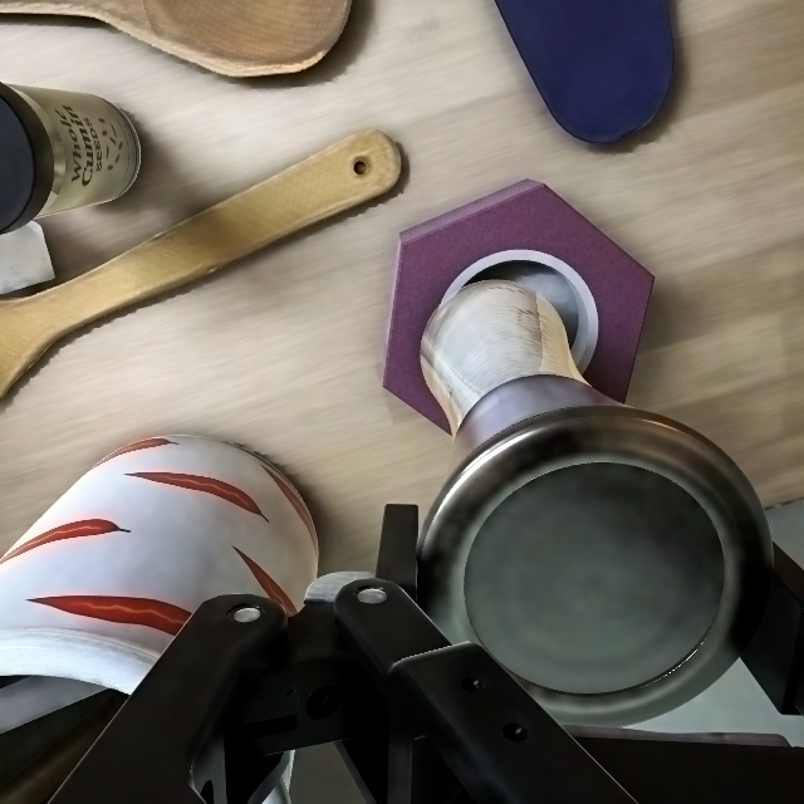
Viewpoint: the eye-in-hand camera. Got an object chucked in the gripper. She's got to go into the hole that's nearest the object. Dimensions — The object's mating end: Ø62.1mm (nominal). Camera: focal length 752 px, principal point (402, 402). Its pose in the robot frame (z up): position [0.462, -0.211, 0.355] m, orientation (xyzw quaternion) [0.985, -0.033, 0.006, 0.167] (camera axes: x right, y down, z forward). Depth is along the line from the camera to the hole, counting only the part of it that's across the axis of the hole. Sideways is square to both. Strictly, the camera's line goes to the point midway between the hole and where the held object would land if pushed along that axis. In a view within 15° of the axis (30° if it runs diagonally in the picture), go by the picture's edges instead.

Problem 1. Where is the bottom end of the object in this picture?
(493, 353)
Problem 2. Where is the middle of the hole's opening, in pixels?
(516, 333)
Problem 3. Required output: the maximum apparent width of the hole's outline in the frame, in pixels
147 px
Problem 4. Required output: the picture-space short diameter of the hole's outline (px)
139 px
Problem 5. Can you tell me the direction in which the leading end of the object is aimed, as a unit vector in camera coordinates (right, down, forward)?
[0.02, -0.28, 0.96]
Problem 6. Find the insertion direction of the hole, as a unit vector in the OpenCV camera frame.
[-0.02, -0.33, 0.94]
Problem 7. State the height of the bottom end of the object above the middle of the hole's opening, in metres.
0.0110 m
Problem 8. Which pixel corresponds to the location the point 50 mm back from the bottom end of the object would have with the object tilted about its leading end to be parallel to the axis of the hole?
(513, 390)
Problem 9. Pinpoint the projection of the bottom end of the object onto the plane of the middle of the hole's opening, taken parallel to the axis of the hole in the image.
(490, 346)
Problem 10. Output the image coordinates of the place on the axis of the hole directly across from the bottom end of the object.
(520, 339)
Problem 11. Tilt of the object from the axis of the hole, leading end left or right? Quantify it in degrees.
Right, 0.7°
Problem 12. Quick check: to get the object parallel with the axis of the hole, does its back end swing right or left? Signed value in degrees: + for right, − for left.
0.7
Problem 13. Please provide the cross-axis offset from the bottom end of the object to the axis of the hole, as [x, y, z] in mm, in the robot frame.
[11.4, 5.2, 0.0]
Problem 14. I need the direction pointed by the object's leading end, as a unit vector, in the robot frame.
[0.04, -0.05, -1.00]
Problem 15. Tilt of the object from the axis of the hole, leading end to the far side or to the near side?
Far side
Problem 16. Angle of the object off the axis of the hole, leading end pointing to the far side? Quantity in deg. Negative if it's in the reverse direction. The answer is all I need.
3.8
